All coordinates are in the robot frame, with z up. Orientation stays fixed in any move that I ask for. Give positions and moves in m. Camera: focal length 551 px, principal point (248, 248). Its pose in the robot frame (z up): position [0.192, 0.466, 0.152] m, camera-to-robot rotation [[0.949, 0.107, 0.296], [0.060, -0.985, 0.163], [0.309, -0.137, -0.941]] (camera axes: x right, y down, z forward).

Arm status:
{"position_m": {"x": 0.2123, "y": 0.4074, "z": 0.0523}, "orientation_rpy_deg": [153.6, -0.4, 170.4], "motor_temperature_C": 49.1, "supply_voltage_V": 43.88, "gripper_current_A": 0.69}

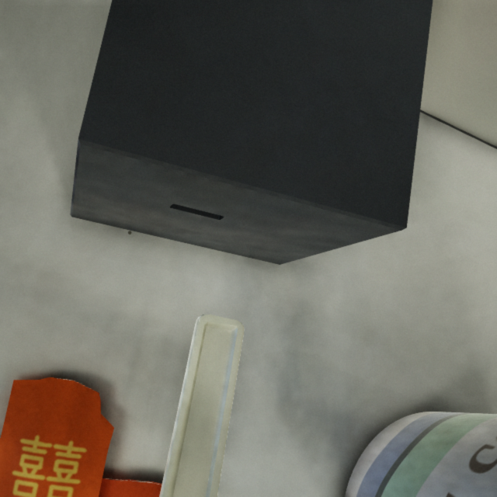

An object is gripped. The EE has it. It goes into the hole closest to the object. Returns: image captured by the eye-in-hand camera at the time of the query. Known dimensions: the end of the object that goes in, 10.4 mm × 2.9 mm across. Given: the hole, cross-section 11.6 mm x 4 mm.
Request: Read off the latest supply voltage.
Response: 43.88 V
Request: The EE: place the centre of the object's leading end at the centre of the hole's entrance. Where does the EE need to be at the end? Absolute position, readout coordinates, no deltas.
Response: {"x": 0.2073, "y": 0.4298, "z": 0.0448}
